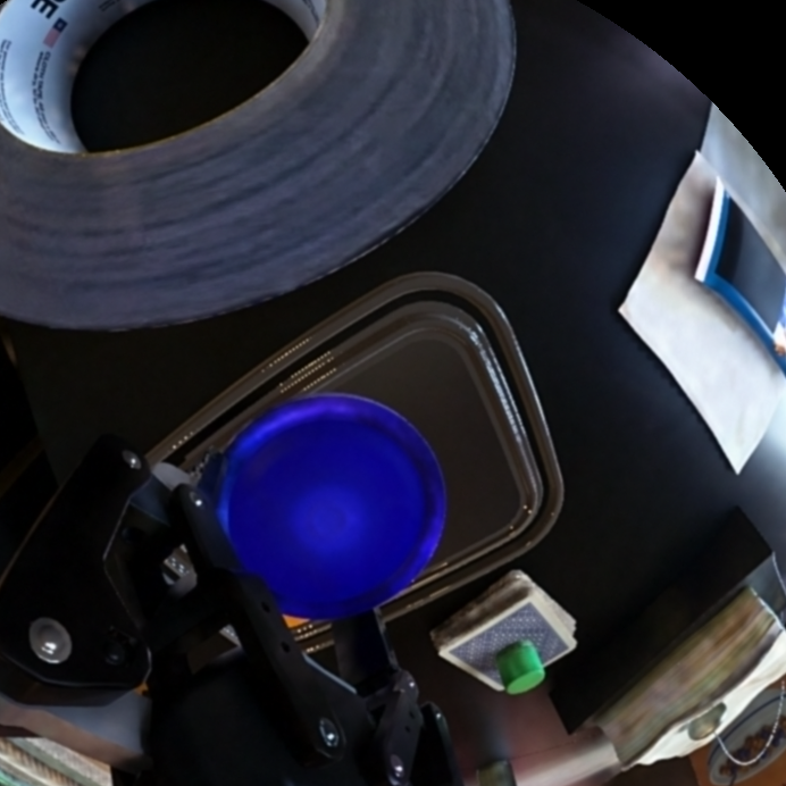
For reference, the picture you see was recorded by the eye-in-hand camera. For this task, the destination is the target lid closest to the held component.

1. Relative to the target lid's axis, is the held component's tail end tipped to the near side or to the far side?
Near side
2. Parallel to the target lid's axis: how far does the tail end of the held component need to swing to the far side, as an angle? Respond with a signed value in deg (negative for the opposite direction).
13
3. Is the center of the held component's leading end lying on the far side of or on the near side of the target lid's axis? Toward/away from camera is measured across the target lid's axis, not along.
Near side
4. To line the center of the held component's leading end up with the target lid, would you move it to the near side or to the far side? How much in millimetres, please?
12.7 mm to the far side
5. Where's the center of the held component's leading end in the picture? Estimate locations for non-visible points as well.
[327, 514]
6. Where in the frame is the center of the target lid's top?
[341, 519]
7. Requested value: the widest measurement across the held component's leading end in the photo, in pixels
236
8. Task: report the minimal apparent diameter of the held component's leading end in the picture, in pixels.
216
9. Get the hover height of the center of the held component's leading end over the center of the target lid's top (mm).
11.7
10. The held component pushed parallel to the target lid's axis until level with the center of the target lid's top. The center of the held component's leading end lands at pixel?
[325, 496]
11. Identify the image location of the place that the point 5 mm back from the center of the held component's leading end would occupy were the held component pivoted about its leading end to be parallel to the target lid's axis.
[328, 523]
